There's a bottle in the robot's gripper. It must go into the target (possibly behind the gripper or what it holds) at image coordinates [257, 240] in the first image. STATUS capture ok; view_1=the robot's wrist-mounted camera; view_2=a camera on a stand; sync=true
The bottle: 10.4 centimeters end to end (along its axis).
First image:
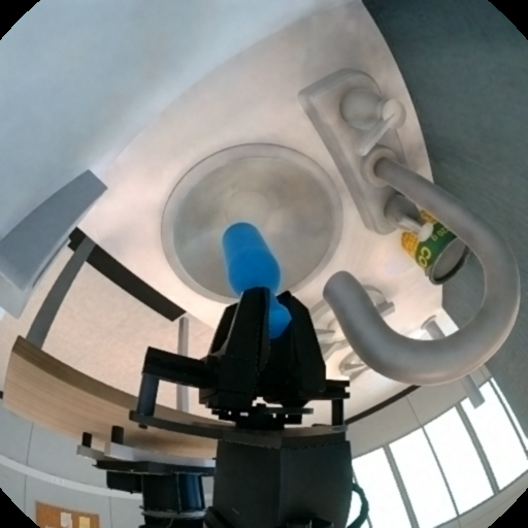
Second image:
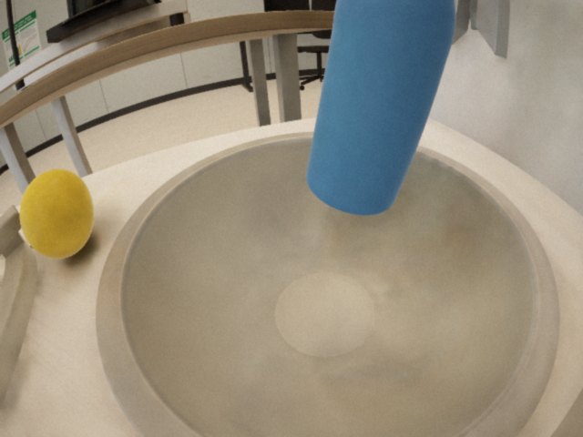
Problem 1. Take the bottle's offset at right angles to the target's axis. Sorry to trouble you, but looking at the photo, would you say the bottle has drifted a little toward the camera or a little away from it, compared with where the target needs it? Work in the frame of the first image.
toward

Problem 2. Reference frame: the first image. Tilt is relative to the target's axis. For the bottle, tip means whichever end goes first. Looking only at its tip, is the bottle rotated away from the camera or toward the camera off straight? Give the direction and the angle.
Away from the camera, 11°

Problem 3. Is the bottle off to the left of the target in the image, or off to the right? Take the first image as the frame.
It's off to the left.

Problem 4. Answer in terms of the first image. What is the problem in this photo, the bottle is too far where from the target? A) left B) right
A

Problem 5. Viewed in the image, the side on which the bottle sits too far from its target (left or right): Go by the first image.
Left

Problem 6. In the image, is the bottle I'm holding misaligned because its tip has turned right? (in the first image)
No
